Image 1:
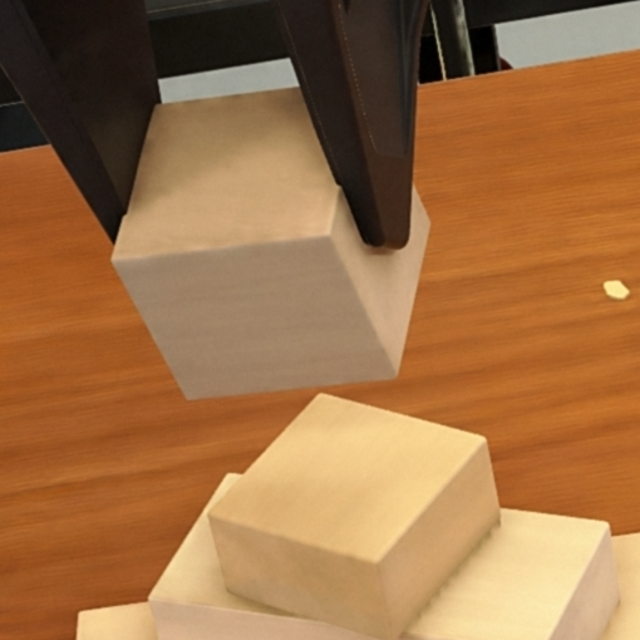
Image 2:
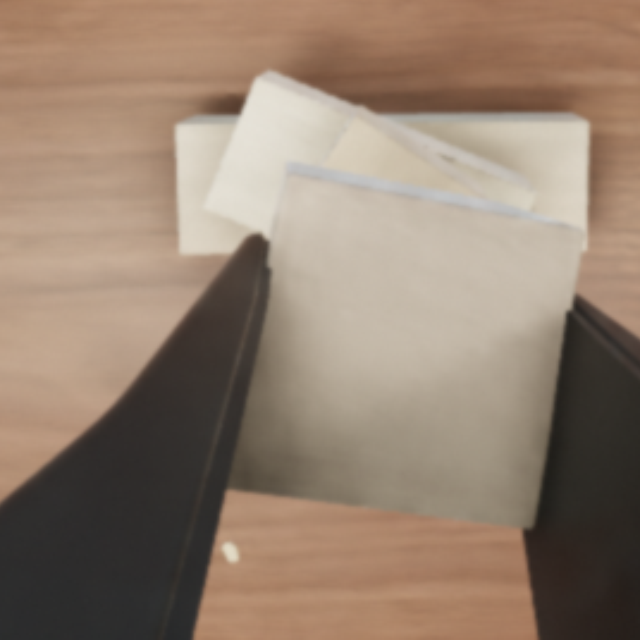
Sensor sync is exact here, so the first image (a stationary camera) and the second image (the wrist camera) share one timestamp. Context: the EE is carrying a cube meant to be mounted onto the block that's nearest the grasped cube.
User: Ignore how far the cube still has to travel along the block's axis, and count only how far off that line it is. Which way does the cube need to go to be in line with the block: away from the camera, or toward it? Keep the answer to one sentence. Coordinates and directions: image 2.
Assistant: It needs to go away from the camera.

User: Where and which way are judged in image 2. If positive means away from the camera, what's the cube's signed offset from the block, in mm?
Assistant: -0.6 mm

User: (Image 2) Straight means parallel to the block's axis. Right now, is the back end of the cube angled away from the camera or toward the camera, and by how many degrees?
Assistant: Toward the camera, 9 degrees

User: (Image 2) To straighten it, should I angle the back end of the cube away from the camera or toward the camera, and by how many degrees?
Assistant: Away from the camera, 9 degrees

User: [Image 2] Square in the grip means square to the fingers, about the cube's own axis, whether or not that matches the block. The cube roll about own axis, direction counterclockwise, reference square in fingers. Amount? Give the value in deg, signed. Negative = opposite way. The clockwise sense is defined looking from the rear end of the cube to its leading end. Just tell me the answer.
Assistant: -2

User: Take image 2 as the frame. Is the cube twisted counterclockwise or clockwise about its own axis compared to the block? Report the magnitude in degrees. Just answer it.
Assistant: 21° counterclockwise
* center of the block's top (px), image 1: (346, 473)
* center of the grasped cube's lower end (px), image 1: (310, 312)
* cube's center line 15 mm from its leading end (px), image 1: (272, 235)
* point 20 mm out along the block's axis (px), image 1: (321, 359)
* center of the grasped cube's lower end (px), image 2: (373, 287)
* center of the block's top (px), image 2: (378, 228)
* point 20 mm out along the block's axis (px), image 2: (375, 269)
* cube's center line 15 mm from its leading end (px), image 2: (390, 318)
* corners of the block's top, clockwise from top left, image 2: (354, 113), (493, 203), (400, 340), (263, 252)
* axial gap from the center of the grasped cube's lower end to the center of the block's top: 28.5 mm
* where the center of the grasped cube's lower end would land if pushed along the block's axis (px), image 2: (377, 224)
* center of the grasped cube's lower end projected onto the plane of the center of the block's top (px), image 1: (346, 476)
